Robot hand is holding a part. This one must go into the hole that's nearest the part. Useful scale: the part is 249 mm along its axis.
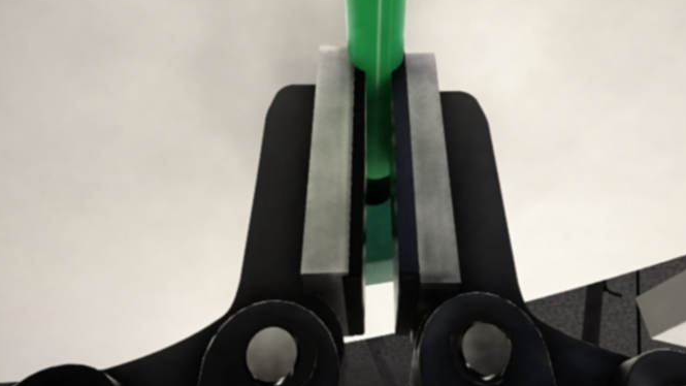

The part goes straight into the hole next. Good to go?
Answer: Not yet. Swing the part's tail end 16° to the near side, pivoting on its leading end. Shift the part 2 mm to the far side. Then guide it straight in.
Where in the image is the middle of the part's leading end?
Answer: [375, 160]
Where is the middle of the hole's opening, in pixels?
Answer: [372, 184]
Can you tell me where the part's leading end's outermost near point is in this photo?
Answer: [374, 179]
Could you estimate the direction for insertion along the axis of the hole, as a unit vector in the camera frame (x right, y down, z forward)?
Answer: [-0.06, 0.37, 0.93]
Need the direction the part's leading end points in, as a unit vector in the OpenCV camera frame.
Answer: [-0.06, 0.61, 0.79]
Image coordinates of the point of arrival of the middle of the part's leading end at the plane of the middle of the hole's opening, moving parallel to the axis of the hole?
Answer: [373, 194]
